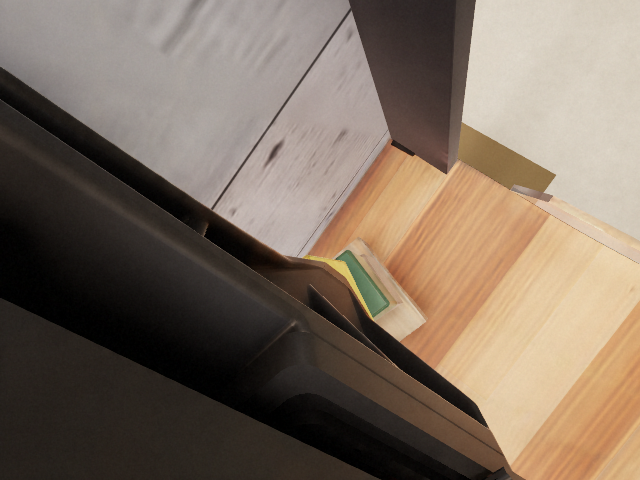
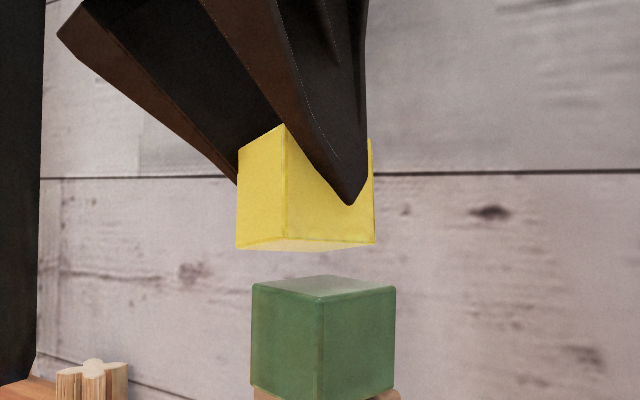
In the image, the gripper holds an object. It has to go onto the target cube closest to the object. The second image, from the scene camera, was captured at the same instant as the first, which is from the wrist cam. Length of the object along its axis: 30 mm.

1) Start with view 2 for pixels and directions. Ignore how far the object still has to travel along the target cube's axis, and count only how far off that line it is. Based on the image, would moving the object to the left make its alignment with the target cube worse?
Yes
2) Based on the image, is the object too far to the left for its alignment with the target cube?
Yes
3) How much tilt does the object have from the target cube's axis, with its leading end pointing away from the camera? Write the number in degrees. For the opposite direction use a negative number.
-11
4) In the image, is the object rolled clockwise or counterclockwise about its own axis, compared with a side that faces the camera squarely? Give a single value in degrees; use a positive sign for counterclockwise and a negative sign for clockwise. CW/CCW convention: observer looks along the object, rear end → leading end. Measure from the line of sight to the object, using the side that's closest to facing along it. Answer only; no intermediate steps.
32
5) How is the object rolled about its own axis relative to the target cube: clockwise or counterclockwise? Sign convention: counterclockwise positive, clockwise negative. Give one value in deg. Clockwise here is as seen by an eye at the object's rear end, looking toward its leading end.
-9
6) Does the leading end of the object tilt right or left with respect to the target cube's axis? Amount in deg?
right, 2°
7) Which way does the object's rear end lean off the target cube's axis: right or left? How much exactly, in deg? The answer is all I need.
left, 2°
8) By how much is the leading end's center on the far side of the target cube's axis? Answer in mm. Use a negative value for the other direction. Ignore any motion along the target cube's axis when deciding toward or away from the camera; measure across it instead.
1
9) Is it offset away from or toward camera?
Away
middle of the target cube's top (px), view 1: (342, 295)
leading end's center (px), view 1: (331, 309)
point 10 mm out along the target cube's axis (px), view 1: (336, 295)
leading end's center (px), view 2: (304, 246)
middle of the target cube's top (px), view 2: (324, 284)
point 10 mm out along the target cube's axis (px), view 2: (324, 247)
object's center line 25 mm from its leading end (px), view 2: (303, 159)
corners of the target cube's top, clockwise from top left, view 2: (249, 282), (327, 272), (399, 285), (319, 298)
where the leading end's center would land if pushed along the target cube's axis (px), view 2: (303, 282)
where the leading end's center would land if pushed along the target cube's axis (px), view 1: (338, 309)
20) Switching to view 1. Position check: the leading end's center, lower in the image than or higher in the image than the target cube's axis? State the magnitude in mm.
lower, 5 mm
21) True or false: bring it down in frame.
False
